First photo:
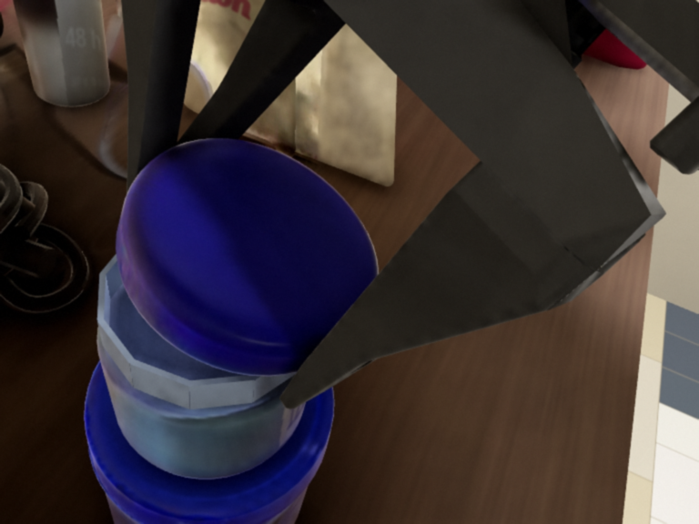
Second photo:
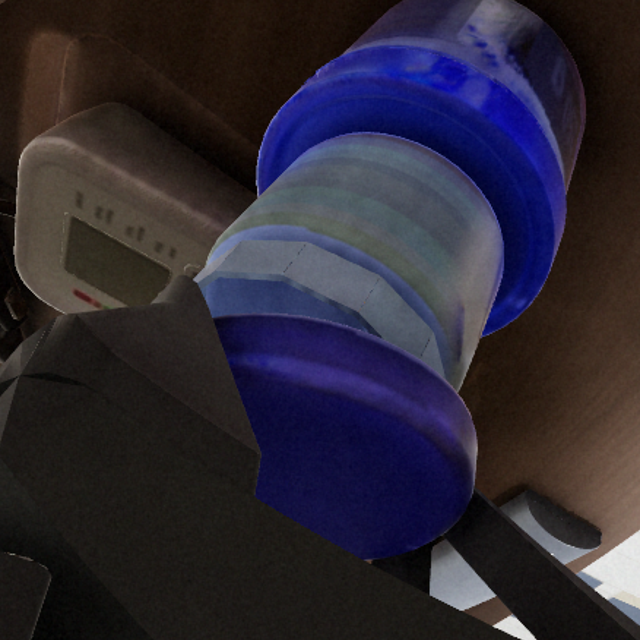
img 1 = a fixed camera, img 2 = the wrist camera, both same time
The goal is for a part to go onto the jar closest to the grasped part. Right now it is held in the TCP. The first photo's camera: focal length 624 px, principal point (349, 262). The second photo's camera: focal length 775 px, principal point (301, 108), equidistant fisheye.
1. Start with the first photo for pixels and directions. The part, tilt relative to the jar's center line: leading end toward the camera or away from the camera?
away
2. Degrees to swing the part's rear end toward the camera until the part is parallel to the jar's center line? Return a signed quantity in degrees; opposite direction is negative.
-4
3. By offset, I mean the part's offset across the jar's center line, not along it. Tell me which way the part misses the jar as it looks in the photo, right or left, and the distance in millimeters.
Right, 7.5 millimeters
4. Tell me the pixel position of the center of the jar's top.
(213, 289)
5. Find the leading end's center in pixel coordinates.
(246, 267)
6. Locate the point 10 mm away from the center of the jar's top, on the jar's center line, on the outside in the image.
(213, 262)
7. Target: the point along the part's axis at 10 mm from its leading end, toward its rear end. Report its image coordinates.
(259, 241)
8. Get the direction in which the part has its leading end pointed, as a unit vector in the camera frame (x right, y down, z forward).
[-0.41, 0.59, 0.70]
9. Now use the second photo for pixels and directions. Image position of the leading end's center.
(307, 424)
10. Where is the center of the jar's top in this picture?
(291, 384)
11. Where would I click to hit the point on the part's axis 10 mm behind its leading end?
(295, 470)
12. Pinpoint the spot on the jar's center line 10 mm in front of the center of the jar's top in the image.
(266, 421)
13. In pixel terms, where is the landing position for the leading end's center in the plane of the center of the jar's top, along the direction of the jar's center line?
(328, 391)
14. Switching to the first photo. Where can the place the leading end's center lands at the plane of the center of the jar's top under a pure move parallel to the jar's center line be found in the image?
(244, 289)
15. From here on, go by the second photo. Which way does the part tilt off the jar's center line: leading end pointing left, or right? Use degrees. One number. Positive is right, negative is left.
-14
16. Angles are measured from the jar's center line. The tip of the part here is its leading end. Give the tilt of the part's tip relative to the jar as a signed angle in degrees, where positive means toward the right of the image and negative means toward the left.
-14°
